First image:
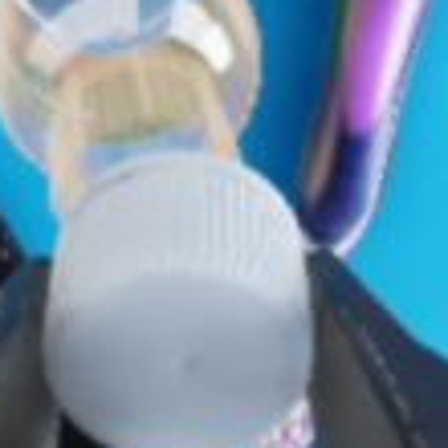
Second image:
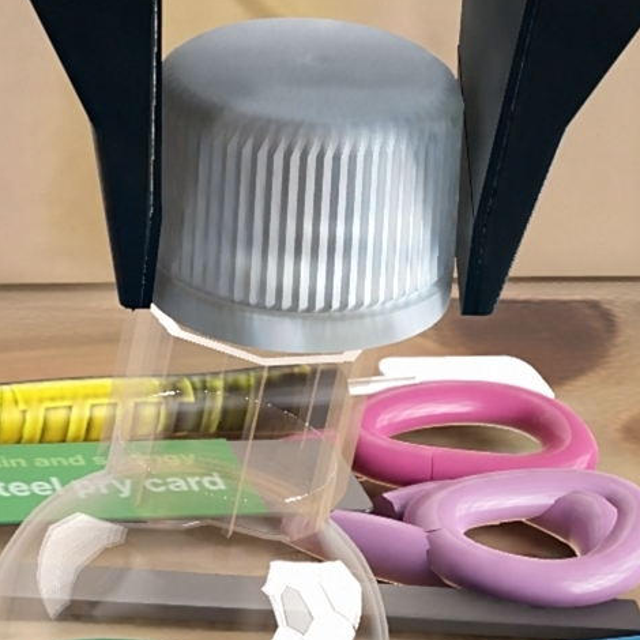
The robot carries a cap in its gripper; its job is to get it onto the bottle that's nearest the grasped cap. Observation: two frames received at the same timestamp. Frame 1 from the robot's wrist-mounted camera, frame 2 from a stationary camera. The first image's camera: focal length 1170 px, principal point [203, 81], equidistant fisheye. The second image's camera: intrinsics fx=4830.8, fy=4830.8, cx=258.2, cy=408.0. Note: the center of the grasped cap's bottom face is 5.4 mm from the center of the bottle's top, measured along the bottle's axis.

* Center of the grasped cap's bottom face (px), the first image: [179, 256]
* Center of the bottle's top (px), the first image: [152, 202]
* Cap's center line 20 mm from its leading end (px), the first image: [177, 353]
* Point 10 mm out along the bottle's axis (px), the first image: [161, 246]
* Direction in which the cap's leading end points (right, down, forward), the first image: [-0.01, -0.43, 0.90]
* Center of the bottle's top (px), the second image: [257, 305]
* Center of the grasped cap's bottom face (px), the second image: [296, 285]
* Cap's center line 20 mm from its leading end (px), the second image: [307, 105]
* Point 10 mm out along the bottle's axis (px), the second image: [276, 219]
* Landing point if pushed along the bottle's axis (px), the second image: [286, 331]
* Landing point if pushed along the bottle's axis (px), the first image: [173, 232]
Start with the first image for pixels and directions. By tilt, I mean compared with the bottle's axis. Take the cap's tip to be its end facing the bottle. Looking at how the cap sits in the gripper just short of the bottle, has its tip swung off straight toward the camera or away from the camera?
Its tip has swung 3° away from the camera.
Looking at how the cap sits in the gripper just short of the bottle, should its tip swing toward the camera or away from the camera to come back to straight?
Its tip should swing 3° toward the camera.
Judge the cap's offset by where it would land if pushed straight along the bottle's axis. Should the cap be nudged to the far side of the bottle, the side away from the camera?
No
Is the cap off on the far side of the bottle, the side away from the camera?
Yes
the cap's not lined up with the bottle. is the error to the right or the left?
to the right
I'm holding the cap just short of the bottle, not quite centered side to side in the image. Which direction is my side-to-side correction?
Leftward.
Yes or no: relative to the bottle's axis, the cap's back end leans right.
No
